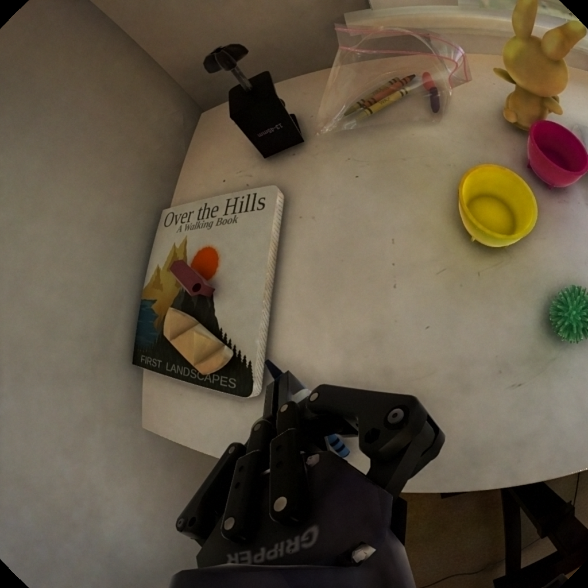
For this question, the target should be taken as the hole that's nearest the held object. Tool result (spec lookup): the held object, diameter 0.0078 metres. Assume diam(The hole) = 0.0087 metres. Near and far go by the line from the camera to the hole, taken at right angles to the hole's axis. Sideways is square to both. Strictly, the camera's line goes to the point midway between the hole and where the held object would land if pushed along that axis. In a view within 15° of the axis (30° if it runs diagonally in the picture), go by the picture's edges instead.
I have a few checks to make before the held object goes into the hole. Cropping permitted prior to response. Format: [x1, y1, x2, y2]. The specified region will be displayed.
[150, 260, 290, 400]
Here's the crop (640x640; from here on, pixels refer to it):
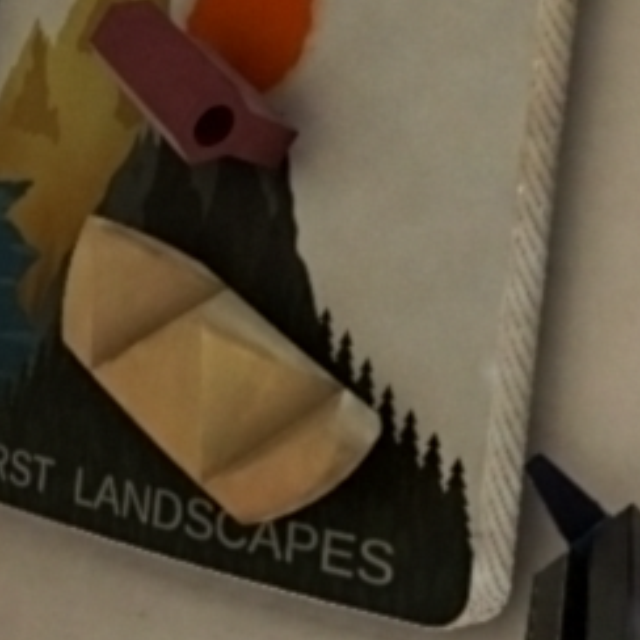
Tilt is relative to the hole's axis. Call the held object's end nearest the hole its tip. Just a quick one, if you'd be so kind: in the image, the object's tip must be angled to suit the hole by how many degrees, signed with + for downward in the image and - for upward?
+9°
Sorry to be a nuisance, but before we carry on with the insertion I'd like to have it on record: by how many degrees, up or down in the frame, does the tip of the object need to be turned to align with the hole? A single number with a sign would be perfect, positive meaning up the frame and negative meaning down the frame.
-9°
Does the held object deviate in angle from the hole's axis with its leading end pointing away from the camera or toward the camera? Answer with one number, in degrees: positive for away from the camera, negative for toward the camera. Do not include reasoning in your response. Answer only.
-22
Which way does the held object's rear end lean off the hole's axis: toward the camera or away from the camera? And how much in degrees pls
away, 22°
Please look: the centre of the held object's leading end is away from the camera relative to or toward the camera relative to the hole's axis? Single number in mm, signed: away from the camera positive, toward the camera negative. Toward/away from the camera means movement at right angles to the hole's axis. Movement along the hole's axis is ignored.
-0.1
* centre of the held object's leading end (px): (530, 457)
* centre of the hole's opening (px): (214, 126)
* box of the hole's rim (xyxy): [193, 105, 234, 147]
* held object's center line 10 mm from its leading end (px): (574, 512)
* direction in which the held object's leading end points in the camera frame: [-0.62, -0.77, 0.12]
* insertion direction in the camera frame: [-0.72, -0.54, 0.45]
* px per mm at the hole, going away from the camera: 3.8
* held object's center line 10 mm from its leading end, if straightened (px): (579, 503)
